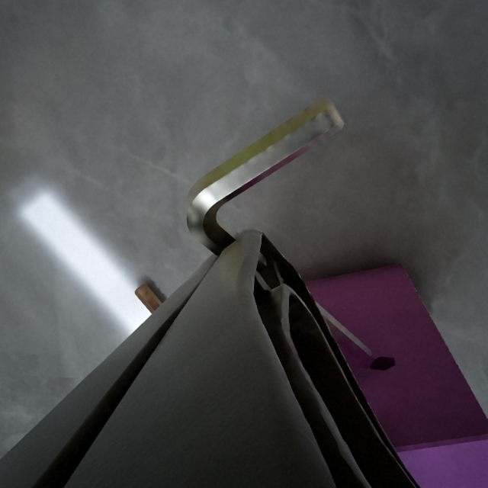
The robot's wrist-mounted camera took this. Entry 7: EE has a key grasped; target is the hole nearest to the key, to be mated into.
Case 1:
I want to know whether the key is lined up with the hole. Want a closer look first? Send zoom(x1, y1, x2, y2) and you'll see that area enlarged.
zoom(300, 240, 470, 410)
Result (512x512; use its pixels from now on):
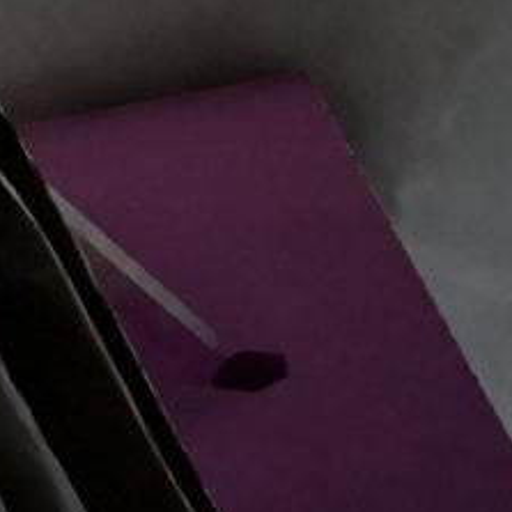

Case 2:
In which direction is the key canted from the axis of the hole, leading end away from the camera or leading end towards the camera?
Away

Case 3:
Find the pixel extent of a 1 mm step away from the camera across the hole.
7.3

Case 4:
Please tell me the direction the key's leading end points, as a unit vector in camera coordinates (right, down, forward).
[0.53, 0.48, 0.70]

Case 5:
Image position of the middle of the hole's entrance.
(249, 370)

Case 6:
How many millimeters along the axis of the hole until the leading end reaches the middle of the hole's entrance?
4 mm

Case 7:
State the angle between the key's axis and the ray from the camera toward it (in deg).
29 degrees

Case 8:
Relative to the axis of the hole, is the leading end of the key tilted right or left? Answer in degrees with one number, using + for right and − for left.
17

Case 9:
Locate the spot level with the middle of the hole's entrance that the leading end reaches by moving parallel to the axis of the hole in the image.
(206, 409)

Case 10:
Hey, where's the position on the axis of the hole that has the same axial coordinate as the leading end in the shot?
(240, 323)

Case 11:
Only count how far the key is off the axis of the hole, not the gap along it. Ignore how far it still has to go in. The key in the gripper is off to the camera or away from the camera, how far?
To the camera, 4 mm.

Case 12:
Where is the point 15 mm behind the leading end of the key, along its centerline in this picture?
(104, 279)
